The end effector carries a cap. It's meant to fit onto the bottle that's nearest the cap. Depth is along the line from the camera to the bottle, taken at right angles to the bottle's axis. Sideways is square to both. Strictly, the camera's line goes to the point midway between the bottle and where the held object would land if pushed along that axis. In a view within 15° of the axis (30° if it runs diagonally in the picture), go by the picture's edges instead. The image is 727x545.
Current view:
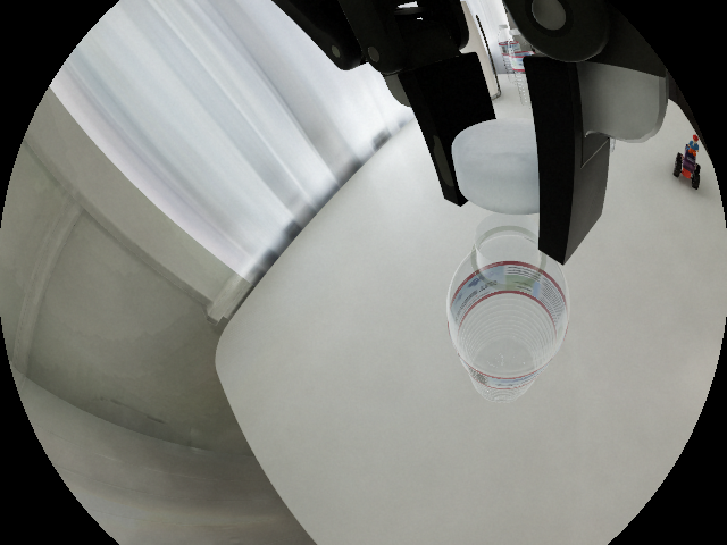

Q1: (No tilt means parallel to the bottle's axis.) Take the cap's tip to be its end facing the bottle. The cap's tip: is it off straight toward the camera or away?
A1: Toward, by 6°.

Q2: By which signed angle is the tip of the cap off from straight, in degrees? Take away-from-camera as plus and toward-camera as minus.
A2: -6°

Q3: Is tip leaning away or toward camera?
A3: toward

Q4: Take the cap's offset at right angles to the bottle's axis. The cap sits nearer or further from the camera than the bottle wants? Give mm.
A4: Nearer, 3 mm.

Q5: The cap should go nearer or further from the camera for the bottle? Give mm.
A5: Further, 3 mm.

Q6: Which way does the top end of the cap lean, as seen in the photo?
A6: Right

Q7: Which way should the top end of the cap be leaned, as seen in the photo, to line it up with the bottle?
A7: Left

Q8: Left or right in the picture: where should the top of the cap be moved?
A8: Left

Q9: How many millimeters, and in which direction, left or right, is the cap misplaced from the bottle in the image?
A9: 3 mm, right

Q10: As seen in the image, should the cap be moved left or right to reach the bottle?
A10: Left
